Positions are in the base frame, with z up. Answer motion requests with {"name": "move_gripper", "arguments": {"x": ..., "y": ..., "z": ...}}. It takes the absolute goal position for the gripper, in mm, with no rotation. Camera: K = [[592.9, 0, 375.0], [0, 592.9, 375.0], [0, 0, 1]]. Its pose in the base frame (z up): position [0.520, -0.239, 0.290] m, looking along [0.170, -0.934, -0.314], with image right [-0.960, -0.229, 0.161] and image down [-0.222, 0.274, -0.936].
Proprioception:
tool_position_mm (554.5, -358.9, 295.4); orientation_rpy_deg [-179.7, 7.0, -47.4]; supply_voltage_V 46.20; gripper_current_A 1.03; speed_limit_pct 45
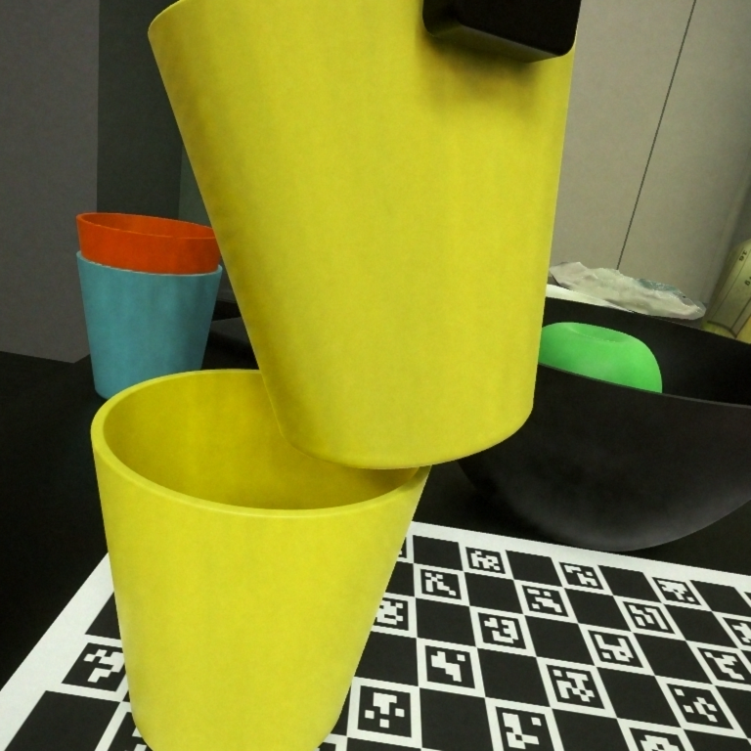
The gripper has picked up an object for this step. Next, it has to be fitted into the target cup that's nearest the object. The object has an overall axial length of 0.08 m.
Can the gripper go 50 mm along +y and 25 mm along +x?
{"name": "move_gripper", "arguments": {"x": 579.5, "y": -308.9, "z": 295.4}}
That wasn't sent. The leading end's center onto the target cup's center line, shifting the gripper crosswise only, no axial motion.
{"name": "move_gripper", "arguments": {"x": 584.5, "y": -353.6, "z": 295.4}}
